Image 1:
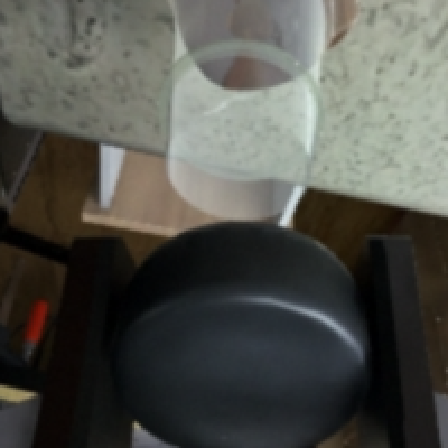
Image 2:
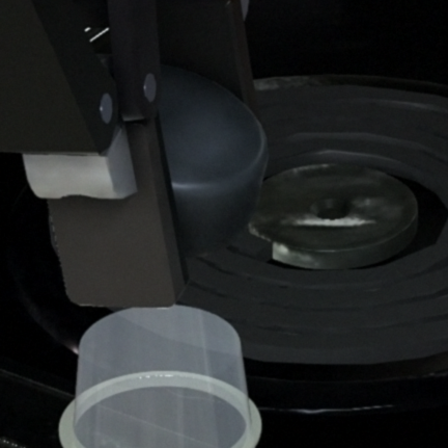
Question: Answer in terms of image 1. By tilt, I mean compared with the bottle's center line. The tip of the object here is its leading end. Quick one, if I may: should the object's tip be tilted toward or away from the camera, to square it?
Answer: Toward
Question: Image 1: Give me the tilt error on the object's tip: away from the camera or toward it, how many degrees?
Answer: Away from the camera, 17°
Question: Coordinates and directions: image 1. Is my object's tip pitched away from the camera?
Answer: Yes.
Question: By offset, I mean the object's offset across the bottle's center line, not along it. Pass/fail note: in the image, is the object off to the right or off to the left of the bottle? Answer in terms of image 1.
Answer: Off to the right
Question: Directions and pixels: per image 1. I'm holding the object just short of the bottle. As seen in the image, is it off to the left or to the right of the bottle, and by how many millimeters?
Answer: To the right, 3 mm
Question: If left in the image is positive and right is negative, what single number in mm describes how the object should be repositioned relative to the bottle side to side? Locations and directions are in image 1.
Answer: +3 mm
